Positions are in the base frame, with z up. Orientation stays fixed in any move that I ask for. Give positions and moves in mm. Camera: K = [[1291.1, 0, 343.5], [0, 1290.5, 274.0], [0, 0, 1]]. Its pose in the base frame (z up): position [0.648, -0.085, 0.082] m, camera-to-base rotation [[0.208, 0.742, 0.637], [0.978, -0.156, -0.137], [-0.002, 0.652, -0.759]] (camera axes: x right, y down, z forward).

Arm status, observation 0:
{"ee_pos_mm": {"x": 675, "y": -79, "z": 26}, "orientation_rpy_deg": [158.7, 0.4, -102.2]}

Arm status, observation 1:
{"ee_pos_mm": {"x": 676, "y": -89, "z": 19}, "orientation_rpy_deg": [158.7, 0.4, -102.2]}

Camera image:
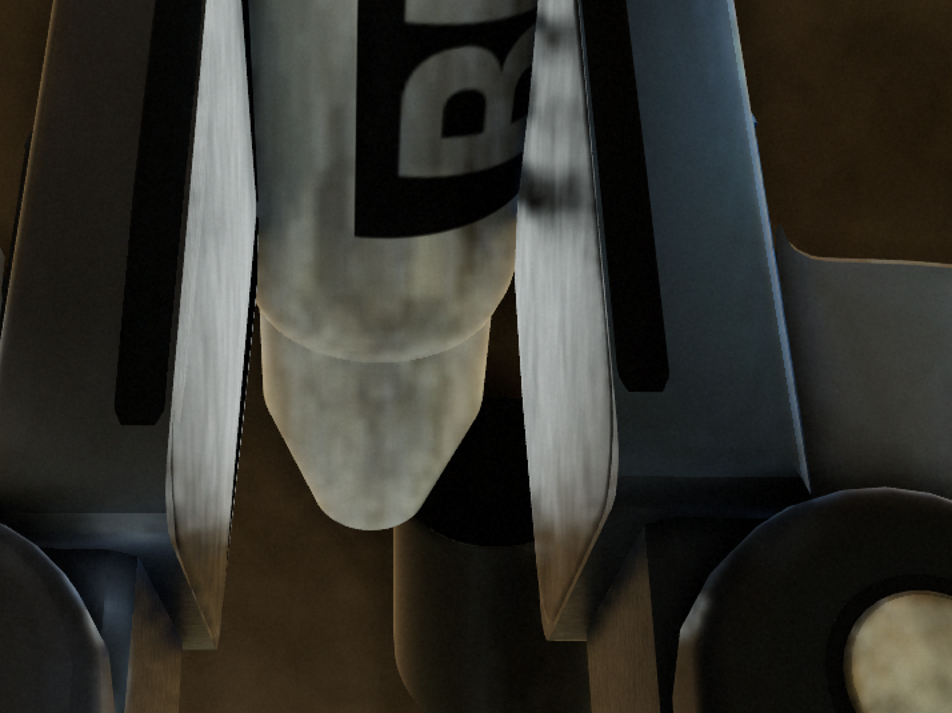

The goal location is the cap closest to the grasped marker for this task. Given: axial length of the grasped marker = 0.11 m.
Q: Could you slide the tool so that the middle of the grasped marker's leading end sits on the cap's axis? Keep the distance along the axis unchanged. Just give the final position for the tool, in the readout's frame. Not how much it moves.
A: {"x": 677, "y": -80, "z": 15}
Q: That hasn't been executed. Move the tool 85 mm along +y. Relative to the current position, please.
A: {"x": 0, "y": 85, "z": 0}
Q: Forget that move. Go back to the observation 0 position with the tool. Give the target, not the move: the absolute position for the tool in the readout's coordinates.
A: {"x": 675, "y": -79, "z": 26}
